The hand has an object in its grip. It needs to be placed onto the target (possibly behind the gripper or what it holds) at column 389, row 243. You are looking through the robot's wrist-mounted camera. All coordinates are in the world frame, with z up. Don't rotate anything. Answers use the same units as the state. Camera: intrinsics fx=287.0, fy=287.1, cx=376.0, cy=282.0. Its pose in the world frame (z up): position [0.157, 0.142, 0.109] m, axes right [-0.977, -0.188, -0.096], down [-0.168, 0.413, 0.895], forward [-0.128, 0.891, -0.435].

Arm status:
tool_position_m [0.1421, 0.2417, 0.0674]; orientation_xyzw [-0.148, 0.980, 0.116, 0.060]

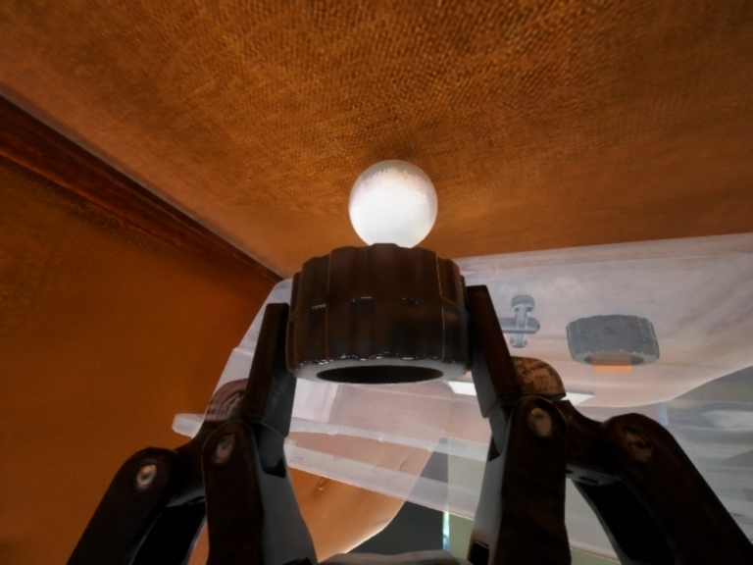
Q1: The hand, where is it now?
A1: [0.1421, 0.2417, 0.0674]
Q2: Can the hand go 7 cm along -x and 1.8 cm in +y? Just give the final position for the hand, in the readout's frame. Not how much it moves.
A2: [0.0721, 0.2597, 0.0674]
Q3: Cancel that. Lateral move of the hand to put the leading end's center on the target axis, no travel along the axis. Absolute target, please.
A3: [0.1401, 0.2386, 0.0674]
